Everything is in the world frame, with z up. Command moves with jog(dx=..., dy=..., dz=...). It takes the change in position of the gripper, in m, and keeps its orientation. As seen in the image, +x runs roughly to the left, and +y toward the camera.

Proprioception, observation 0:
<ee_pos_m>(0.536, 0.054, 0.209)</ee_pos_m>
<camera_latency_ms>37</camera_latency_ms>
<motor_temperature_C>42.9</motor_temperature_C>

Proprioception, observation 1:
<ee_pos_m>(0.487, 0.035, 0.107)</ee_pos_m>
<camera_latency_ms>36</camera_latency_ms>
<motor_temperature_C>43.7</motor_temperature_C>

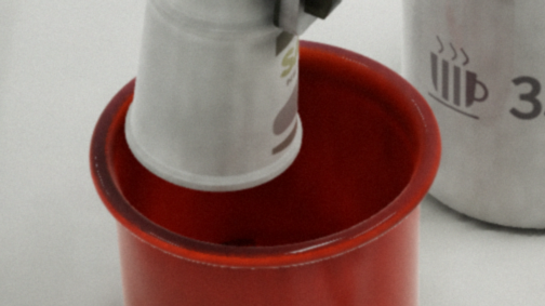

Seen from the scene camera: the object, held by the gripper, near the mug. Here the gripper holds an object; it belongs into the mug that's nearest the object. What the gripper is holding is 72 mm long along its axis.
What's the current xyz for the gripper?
(0.487, 0.035, 0.107)

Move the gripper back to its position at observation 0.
jog(dx=0.049, dy=0.019, dz=0.102)

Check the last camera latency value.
36 ms
